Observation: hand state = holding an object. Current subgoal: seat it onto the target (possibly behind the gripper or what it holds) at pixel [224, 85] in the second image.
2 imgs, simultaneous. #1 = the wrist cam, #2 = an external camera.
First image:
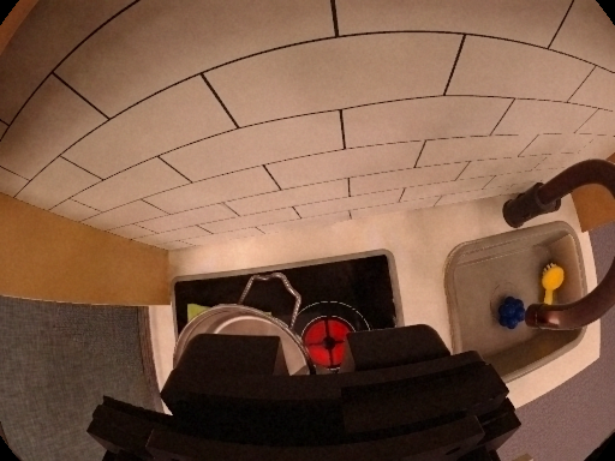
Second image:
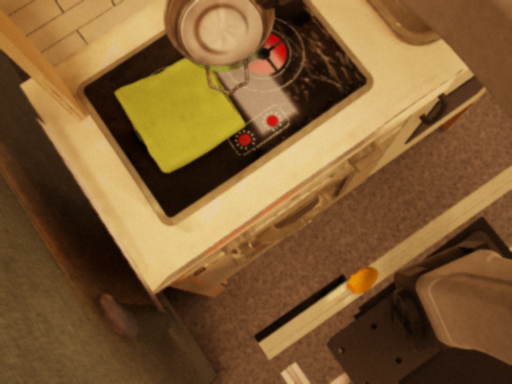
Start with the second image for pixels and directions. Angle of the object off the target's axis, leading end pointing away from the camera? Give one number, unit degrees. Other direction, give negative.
0.7
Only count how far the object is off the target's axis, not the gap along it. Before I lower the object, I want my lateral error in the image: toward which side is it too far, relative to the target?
The right.
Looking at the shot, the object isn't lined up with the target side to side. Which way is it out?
Right
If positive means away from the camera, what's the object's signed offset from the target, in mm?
+13.2 mm
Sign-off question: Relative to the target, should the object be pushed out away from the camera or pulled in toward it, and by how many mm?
In toward the camera, 13.2 mm
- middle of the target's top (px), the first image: (276,352)
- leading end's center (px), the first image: (253,369)
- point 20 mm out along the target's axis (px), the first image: (271,356)
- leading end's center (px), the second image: (221,29)
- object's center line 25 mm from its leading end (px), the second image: (219,16)
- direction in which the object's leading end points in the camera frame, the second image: [0.03, 0.19, 0.98]
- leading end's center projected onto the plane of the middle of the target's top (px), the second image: (229,73)
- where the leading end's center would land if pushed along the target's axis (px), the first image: (287,344)
